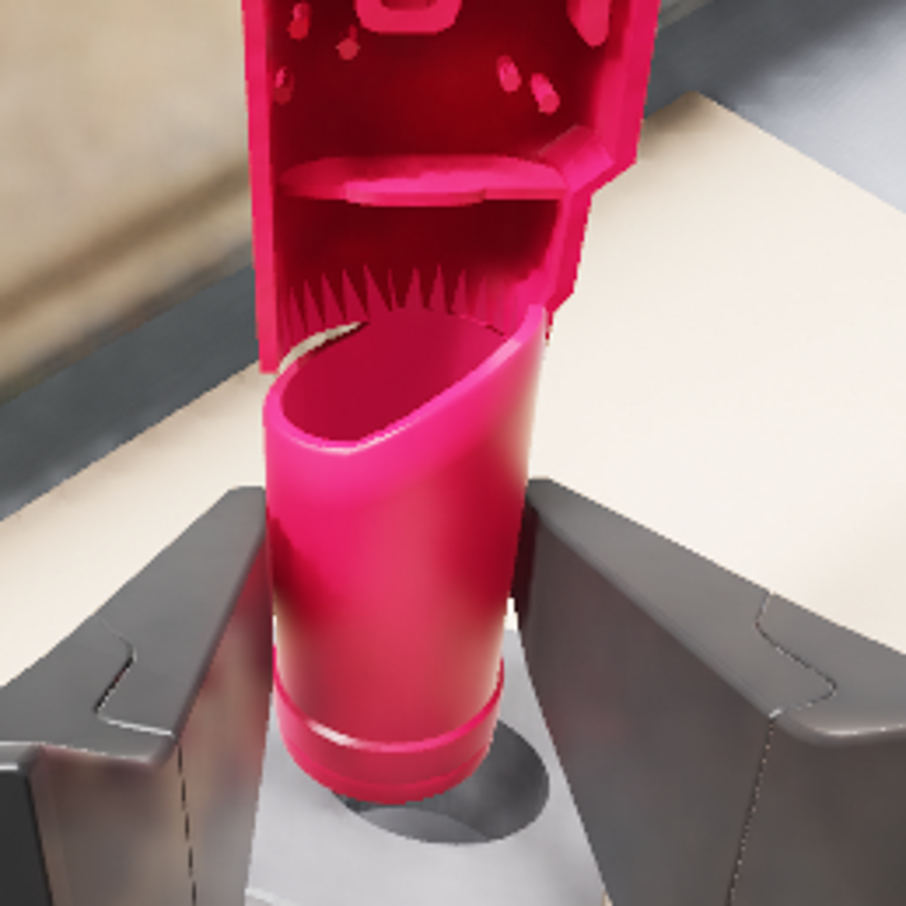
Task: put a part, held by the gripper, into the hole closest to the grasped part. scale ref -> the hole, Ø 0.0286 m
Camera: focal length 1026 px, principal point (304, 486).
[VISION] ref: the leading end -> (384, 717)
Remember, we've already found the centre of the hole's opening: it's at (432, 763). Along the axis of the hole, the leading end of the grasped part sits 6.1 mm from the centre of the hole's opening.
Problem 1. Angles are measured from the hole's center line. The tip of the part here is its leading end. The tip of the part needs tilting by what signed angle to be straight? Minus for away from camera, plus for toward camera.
+14°

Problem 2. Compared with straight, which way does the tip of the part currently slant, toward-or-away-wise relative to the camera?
Away from the camera

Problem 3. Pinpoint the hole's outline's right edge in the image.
(549, 783)

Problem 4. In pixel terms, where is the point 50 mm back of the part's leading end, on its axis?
(399, 351)

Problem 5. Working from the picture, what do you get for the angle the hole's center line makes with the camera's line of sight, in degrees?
54 degrees

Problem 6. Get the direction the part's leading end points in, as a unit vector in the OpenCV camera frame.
[0.02, 0.81, 0.59]

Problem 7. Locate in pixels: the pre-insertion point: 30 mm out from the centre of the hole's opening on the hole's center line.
(465, 544)

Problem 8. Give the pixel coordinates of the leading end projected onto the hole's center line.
(438, 722)
